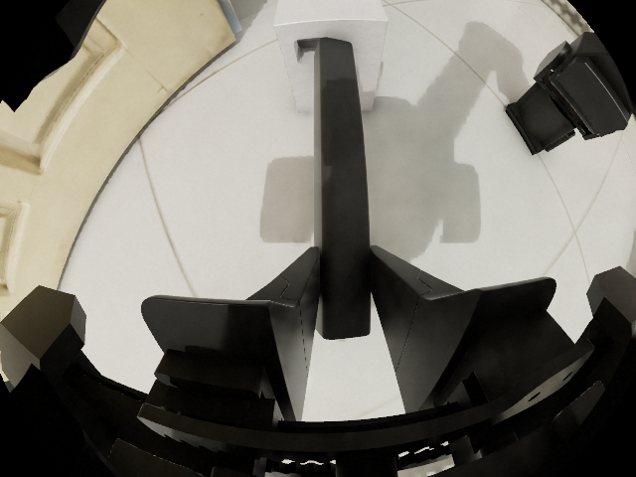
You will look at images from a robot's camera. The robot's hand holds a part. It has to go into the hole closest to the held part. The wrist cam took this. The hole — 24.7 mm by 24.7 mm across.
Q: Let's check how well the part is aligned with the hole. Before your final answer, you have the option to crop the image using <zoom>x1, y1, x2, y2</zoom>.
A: <zoom>250, 20, 420, 190</zoom>
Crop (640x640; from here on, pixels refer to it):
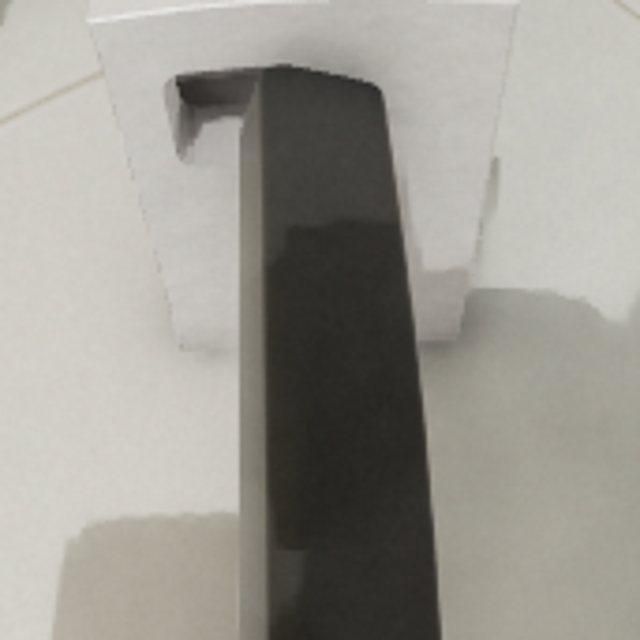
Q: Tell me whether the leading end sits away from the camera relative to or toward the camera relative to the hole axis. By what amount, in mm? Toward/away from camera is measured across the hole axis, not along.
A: 2.2 mm toward
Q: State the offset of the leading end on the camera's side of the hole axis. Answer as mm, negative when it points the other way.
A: 2.2
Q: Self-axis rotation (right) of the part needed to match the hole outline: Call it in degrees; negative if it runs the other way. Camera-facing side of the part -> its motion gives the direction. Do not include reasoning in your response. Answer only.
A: -18
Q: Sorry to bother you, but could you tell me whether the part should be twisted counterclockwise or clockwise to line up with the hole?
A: Counterclockwise
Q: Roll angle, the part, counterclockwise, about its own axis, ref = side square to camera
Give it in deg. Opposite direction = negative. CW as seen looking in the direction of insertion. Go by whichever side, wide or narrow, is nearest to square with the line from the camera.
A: -19
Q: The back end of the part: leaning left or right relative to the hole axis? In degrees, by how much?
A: 1 deg left
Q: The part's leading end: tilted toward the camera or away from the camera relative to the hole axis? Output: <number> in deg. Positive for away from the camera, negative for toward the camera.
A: 1
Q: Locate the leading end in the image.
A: (309, 115)
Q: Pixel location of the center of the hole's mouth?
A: (236, 117)
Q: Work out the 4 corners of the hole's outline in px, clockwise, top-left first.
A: (158, 76), (301, 64), (307, 159), (179, 168)
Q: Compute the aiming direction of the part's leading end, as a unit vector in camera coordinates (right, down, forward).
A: [-0.01, -0.99, 0.11]
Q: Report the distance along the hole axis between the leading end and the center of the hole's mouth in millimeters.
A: 2.9 mm
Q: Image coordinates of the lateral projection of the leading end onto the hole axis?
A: (237, 127)
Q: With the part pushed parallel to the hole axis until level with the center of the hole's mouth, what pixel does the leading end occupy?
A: (308, 106)
